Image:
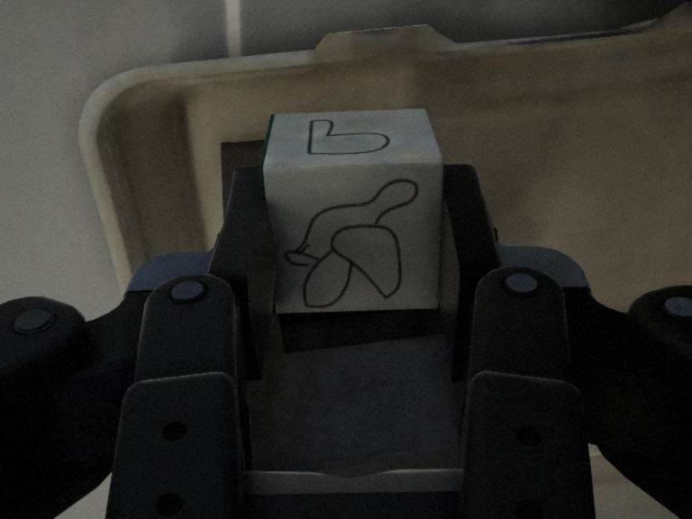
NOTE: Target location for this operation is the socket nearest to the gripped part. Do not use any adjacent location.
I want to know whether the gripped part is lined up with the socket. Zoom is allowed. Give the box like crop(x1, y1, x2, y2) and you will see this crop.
crop(140, 80, 550, 490)
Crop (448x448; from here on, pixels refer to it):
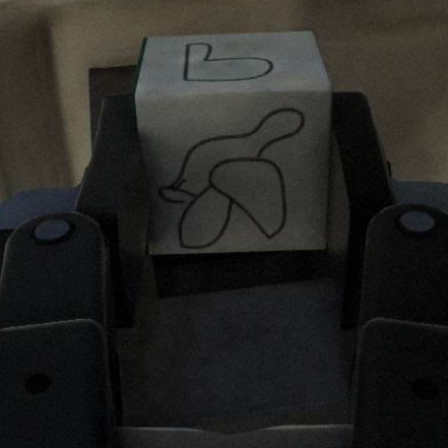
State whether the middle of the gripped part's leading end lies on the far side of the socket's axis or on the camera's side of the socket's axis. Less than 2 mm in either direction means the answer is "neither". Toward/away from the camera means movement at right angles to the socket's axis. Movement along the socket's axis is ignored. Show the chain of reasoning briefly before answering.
Leading end at (233, 211), socket at (234, 236)
Gap along the axis ≈ 6.2 mm
Pushed straight in, it lands at (234, 237)
Its miss has a component of 1.1 px towards the camera
Scale that way ≈ 3.21 px/mm
Offset = 1.1 / 3.21 = 0.3 mm
=> neither
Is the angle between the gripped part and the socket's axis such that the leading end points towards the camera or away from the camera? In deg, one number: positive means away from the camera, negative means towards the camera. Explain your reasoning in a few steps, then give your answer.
If it were straight, the gripped part would be seen about 54° from end-on
It's seen about 60° from end-on
Its tail end leans 60 - 54 = 6° away from the camera, so its leading end points towards the camera
=> -6
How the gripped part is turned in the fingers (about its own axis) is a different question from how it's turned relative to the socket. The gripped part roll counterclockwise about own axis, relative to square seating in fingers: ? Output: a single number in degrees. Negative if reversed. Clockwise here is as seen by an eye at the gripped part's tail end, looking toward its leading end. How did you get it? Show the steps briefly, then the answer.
Across its leading end, its midline runs from (148, 213) to (318, 208)
Square in the fingers, that would run from (149, 213) to (318, 209)
So it's rolled about 1° counterclockwise
=> 1
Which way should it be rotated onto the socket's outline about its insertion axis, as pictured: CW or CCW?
CCW
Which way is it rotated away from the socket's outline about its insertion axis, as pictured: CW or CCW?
CW
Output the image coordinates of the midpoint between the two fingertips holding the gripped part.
(235, 138)
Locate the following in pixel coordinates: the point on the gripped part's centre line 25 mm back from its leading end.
(229, 85)
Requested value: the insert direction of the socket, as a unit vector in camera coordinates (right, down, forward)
[0.03, 0.82, 0.57]
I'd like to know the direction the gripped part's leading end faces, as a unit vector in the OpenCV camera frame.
[0.04, 0.87, 0.49]
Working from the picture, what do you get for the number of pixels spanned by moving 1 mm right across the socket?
5.2
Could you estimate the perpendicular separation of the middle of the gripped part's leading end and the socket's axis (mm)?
0.4 mm
